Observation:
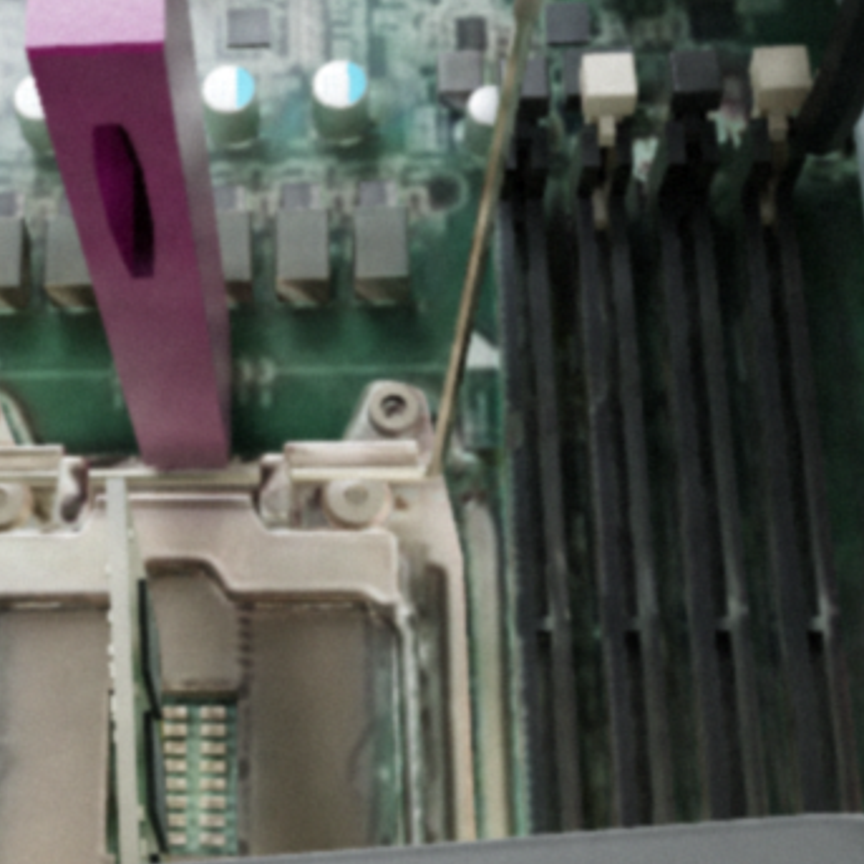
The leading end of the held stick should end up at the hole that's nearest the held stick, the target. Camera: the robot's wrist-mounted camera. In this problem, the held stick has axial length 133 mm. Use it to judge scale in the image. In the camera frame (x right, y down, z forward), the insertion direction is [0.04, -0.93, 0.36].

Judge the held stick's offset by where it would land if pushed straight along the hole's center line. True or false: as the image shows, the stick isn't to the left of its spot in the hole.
True

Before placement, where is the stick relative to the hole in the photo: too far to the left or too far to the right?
It's too far to the right.

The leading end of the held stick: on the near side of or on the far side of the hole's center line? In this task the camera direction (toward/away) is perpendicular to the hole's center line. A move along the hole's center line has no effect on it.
Near side

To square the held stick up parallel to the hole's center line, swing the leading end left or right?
Right

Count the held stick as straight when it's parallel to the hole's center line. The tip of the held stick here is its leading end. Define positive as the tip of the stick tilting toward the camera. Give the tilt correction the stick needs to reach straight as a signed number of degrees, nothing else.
9

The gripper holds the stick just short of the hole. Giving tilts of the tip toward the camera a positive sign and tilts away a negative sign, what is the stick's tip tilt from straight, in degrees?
-9°
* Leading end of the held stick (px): (134, 562)
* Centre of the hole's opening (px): (127, 207)
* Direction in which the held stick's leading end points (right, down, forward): [-0.01, -0.86, 0.51]
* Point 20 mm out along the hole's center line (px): (123, 409)
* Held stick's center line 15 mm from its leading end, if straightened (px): (131, 742)
